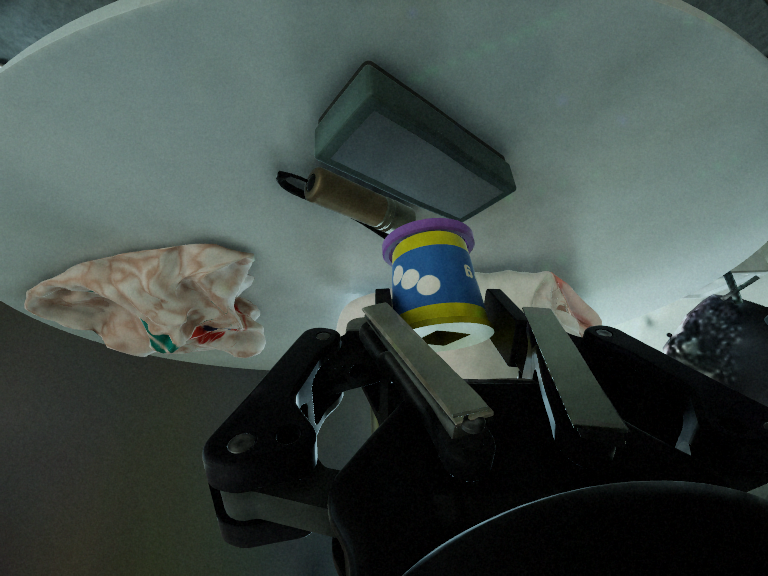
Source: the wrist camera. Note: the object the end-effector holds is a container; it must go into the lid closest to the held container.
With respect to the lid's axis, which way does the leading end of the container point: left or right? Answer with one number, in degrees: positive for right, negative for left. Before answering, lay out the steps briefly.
Leading end at x=428, y=250
30 mm back along its center line: x=436, y=304
If it were straight, that would be at x=435, y=305
The difference has a component of 0.6 px right
At about 2.09 px/mm, that's 0.6 / 2.09 = 0.3 mm
Its back end leans asin(0.3 / 30) = 1° that way, so its leading end points left
=> -1
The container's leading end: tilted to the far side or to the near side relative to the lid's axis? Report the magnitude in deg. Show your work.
Leading end at x=428, y=250
30 mm back along its center line: x=436, y=304
If it were straight, that would be at x=435, y=305
The difference has a component of 0.7 px to the near side
At about 0.67 px/mm, that's 0.7 / 0.67 = 1.0 mm
Its back end leans asin(1.0 / 30) = 2° that way, so its leading end points to the far side
=> 2 degrees to the far side
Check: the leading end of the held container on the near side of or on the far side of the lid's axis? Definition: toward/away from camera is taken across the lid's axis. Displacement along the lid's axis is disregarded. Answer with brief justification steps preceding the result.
Leading end at x=428, y=250, lid at x=428, y=252
Gap along the axis ≈ 5.7 mm
Pushed straight in, it lands at x=427, y=241
Its miss has a component of 11.7 px to the near side
Scale that way ≈ 0.89 px/mm
Offset = 11.7 / 0.89 = 13.1 mm
=> Near side
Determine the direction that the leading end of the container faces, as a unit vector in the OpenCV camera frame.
[-0.06, -0.91, 0.42]
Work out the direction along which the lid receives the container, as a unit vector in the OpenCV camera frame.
[-0.06, -0.92, 0.38]
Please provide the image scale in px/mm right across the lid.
1.8
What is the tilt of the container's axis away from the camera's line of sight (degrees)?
60
